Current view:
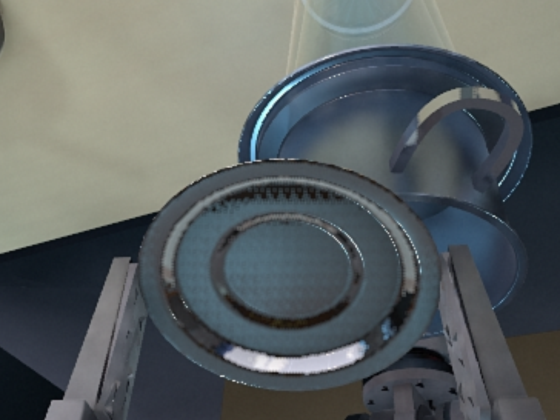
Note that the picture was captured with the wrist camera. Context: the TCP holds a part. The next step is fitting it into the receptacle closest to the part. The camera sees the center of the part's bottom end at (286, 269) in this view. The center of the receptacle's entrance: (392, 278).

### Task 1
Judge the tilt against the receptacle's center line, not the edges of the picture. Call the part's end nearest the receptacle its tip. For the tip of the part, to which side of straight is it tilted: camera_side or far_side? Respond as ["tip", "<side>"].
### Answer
["tip", "far_side"]

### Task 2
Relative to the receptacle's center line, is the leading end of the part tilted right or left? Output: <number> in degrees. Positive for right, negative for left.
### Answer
-1.8

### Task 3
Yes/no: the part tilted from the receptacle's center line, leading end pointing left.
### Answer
yes

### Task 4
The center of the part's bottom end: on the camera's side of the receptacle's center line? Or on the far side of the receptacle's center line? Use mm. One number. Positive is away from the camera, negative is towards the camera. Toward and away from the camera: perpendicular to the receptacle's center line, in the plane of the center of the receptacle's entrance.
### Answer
-17.8

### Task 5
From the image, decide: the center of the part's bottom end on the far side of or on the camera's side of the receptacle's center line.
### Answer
camera's side

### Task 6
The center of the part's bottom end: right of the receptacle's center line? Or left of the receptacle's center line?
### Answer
left

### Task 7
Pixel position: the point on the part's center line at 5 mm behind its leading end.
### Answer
(286, 283)

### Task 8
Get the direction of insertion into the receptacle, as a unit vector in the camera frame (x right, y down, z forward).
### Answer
[0.09, -0.69, 0.71]

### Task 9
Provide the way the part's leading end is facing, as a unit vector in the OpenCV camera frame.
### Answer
[0.09, -0.49, 0.87]

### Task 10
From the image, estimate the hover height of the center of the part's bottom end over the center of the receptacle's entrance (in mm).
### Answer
9.0 mm

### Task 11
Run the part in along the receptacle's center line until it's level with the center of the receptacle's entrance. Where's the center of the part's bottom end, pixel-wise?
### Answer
(287, 241)
